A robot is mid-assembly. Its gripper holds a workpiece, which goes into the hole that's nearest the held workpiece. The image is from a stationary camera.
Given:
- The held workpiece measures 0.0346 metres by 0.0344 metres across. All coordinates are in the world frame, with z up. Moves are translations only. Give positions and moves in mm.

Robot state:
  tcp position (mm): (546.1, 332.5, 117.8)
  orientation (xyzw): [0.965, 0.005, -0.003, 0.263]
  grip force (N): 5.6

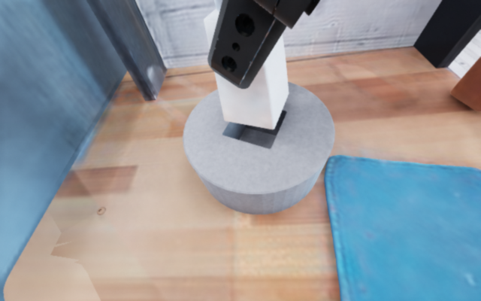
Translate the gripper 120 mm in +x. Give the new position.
(666.1, 332.5, 117.8)
